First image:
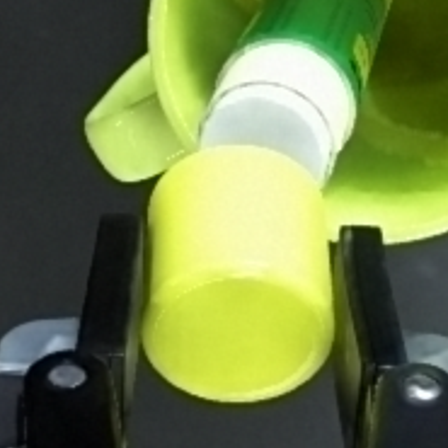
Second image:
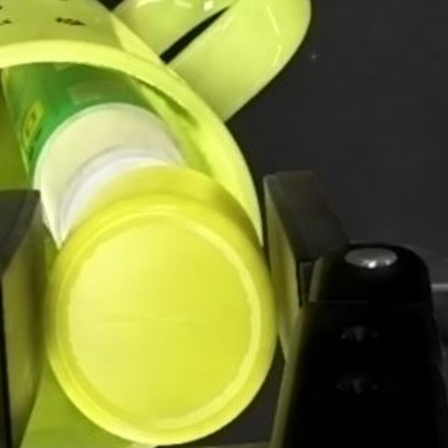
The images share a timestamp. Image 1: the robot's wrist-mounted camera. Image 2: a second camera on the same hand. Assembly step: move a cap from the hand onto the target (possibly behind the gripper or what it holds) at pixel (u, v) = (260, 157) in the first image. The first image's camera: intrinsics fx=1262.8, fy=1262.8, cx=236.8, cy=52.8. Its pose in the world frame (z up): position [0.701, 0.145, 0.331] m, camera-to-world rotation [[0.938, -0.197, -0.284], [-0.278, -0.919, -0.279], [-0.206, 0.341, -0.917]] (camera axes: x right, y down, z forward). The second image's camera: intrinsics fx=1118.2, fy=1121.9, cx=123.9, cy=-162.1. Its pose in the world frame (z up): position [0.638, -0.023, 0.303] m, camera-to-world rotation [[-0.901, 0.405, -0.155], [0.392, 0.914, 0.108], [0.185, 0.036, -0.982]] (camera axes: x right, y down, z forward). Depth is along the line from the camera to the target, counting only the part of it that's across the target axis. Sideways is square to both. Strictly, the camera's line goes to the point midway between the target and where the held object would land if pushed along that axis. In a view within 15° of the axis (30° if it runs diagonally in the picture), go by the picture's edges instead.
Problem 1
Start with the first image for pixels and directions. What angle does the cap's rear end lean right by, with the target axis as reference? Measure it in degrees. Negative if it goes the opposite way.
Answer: 16
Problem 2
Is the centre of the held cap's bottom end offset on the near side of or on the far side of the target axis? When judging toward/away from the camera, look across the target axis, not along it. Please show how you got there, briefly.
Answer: The first image: leading end at [236, 214], target at [260, 157]
The second image: leading end at [163, 269], target at [136, 230]
Let g be the gap along the axis, d the offset away from the first image's camera, and s the offset to the right in the first image
s ≈ 0.3 mm
In the first image it looks 10.8 mm out along the axis: 0.46 g + 0.89 d = 10.8
In the second image it looks 6.8 mm out along the axis: 0.41 g - 0.69 d - 0.6 s = 6.8
Solving: g = 20.0 mm, d = 1.8 mm
So: far side
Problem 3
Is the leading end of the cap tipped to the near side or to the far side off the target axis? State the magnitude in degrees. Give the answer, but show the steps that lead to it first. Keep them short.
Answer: Leading end at [236, 214]
20 mm back along its center line: [237, 296]
If it were straight, that would be at [210, 272]
The difference has a component of 14.1 px to the far side
At about 5.32 px/mm, that's 14.1 / 5.32 = 2.7 mm
Its rear end leans asin(2.7 / 20) = 8° that way, so its leading end points to the near side
So: 8 degrees to the near side
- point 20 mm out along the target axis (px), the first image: [238, 205]
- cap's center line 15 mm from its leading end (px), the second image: [161, 292]
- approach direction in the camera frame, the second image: [-0.18, -0.04, 0.98]
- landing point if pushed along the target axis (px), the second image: [137, 219]
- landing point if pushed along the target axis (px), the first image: [258, 165]
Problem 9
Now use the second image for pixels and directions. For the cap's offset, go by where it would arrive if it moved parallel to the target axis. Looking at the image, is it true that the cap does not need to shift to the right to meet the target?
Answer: Yes
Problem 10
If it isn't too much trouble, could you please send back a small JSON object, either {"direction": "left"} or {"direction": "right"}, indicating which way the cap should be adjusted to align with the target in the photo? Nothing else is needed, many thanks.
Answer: {"direction": "left"}
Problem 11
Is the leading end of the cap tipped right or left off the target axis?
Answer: right
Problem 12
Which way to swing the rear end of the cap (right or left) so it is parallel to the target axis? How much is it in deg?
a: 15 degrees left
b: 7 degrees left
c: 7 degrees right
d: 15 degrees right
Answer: c
